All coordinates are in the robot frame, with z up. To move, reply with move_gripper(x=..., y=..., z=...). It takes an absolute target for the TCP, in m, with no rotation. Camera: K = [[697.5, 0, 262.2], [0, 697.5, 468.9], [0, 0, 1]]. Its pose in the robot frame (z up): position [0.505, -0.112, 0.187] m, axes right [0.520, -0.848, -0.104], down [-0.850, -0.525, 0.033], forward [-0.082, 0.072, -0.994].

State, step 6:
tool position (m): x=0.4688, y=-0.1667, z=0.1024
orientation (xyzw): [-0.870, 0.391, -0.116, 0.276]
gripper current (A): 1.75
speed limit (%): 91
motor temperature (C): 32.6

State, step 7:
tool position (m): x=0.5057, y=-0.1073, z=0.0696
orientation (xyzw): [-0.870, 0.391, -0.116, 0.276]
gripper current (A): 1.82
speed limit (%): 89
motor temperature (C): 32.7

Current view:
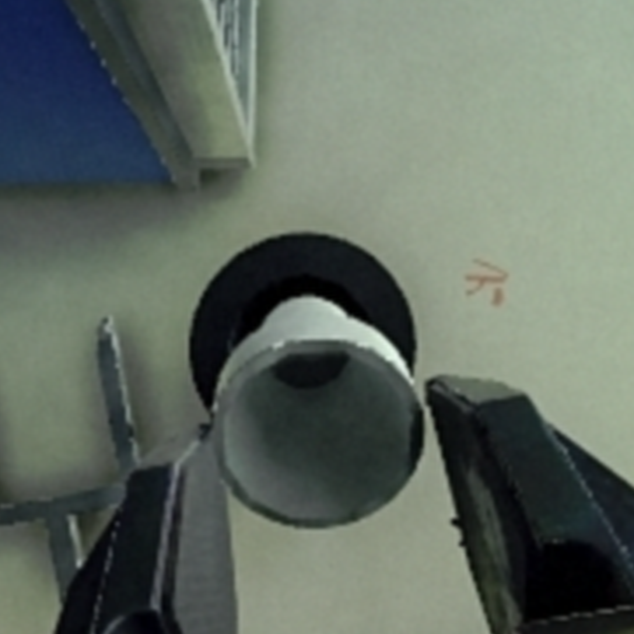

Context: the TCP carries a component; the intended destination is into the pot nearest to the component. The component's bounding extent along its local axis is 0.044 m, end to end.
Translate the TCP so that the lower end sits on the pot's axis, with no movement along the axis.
move_gripper(x=0.5053, y=-0.1057, z=0.0696)
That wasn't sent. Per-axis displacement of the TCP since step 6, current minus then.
x=0.0369, y=0.0594, z=-0.0328
